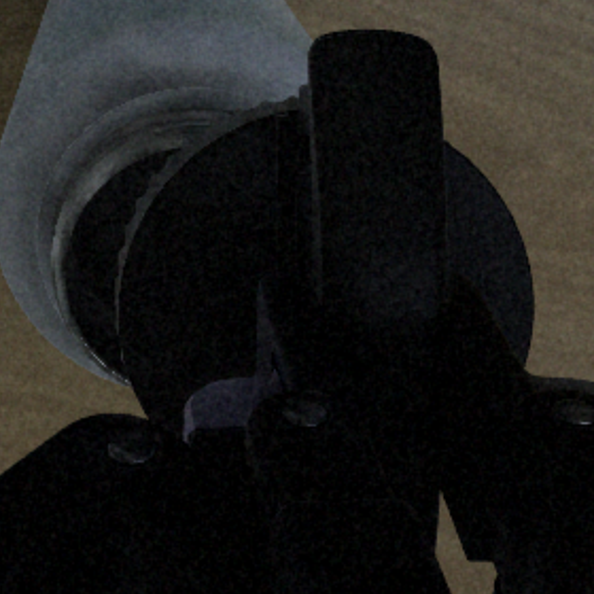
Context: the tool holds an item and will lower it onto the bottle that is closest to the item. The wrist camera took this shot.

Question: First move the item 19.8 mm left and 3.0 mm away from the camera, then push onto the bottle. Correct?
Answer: No. Swing the item's tail end 3° left and 10° away from the camera, pivoting on its leading end. Then make that move, and push it straight on.
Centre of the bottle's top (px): x=197, y=276
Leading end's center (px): x=308, y=286
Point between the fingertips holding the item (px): x=360, y=335
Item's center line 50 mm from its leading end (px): x=362, y=366
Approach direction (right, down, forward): [-0.02, -0.29, 0.96]
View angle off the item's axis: 15°
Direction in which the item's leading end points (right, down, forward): [-0.03, -0.11, 0.99]
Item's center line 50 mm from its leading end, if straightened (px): x=359, y=428
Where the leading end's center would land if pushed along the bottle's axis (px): x=291, y=239
